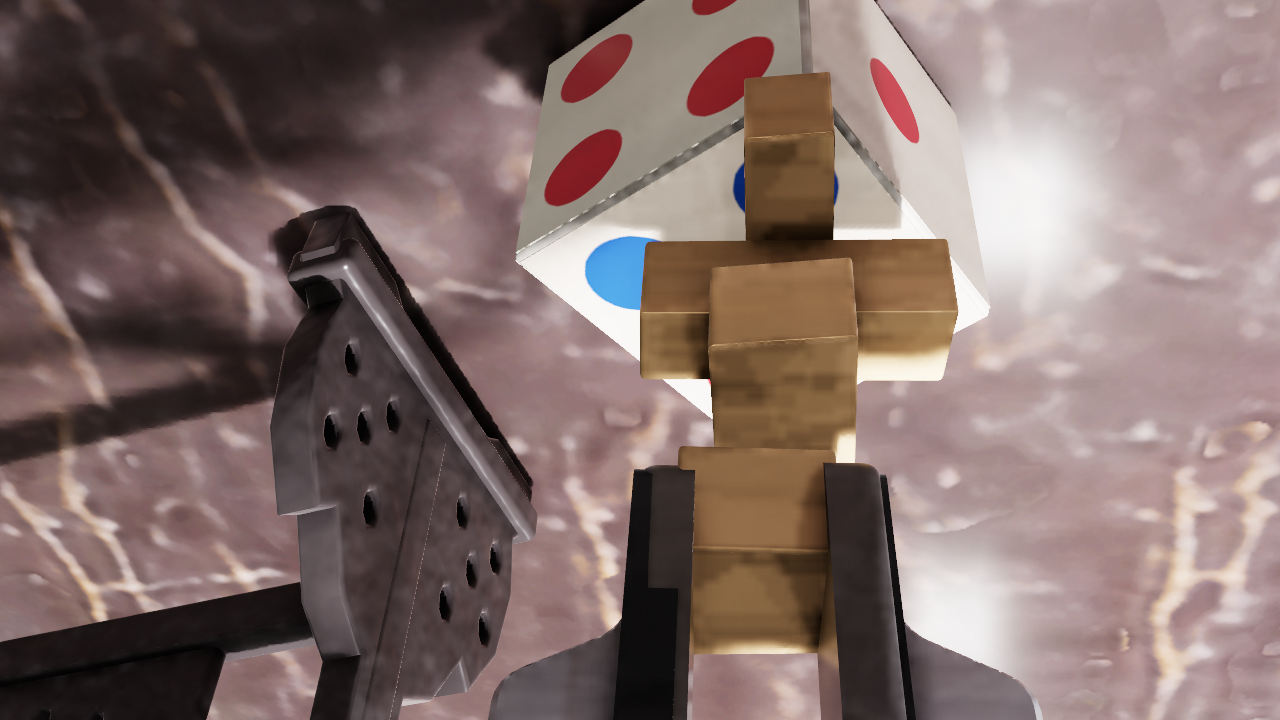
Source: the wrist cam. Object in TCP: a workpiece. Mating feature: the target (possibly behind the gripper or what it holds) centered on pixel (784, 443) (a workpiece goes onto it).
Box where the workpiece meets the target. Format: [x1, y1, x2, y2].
[450, 60, 1070, 680]
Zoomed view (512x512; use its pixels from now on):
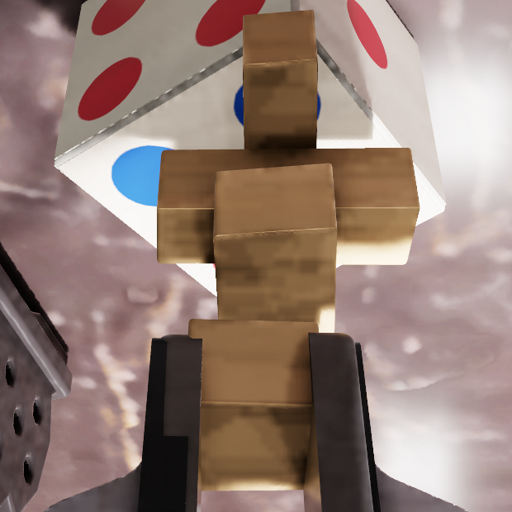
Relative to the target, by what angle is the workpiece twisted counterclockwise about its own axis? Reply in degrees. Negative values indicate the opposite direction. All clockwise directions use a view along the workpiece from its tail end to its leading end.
0.0
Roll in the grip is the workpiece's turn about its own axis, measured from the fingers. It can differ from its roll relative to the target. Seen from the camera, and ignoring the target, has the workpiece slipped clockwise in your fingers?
No
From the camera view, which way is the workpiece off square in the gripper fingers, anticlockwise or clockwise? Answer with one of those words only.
anticlockwise
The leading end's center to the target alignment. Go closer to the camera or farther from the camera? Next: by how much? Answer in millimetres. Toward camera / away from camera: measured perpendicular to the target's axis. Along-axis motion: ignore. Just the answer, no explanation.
Farther, 5 mm
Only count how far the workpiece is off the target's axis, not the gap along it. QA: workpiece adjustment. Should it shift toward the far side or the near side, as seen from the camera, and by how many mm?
Far side, 5 mm
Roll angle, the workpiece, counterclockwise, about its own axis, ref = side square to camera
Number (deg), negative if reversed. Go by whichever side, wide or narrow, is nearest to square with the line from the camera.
1.0
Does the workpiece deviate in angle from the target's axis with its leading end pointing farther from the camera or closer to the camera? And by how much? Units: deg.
Closer, 0.3 degrees
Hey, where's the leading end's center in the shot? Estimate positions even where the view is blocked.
(255,363)
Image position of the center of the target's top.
(275,317)
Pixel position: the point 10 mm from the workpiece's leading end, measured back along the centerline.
(256,420)
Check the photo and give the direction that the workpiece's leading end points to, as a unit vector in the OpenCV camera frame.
[0.04, -0.71, 0.71]
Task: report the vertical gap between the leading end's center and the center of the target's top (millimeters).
14 mm
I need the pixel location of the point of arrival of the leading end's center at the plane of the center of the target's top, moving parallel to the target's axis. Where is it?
(254,293)
